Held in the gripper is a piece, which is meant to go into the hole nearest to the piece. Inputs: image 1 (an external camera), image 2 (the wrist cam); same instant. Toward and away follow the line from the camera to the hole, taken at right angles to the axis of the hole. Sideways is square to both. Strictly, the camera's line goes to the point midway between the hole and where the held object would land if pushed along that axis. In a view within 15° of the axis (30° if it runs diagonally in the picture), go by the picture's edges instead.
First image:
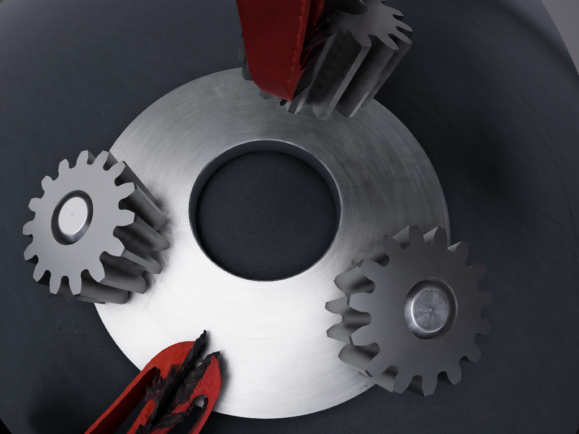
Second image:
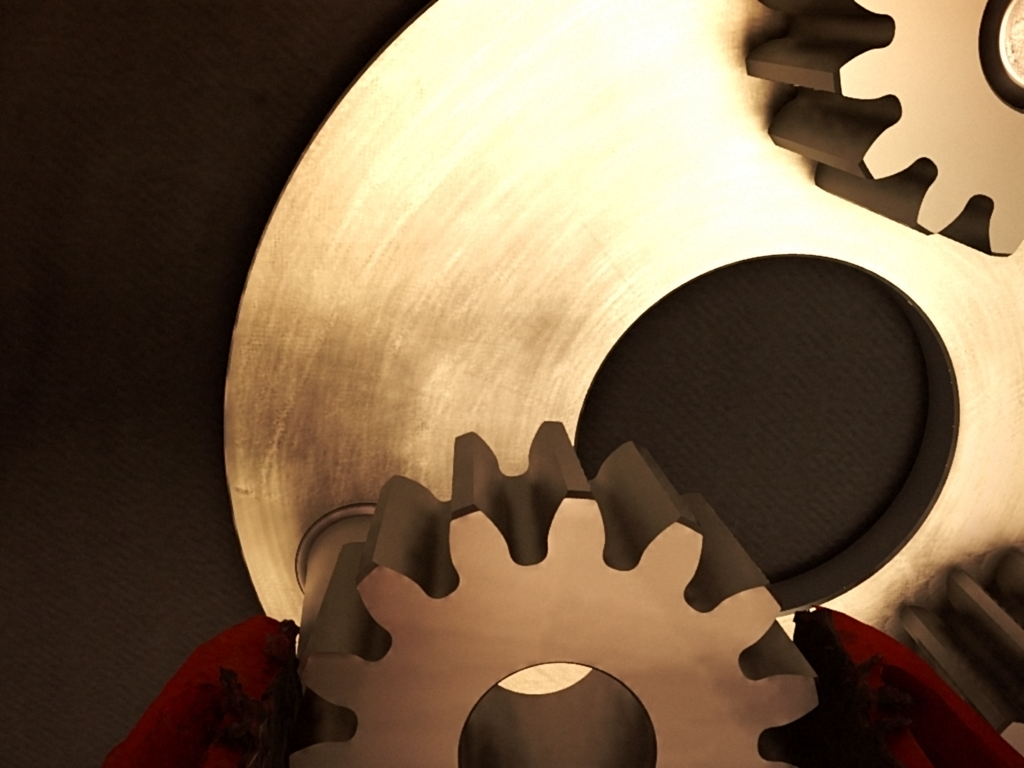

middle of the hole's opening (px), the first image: [265, 202]
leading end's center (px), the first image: [307, 67]
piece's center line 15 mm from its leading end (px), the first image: [324, 29]
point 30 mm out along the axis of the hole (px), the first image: [263, 151]
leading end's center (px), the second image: [536, 623]
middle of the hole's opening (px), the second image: [769, 448]
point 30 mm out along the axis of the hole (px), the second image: [869, 565]
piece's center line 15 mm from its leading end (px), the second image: [547, 692]
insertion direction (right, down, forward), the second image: [-0.12, -0.34, 0.93]
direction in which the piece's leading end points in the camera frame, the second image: [-0.04, -0.18, 0.98]
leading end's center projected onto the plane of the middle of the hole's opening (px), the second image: [505, 498]
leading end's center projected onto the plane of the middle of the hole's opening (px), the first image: [298, 124]

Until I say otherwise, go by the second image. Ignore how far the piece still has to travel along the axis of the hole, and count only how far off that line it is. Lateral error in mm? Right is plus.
-33 mm

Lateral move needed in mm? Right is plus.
33 mm

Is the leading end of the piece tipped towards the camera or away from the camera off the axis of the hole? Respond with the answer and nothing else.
away

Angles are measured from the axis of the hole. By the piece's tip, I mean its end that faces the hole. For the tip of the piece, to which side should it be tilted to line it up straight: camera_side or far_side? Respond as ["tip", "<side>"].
["tip", "camera_side"]
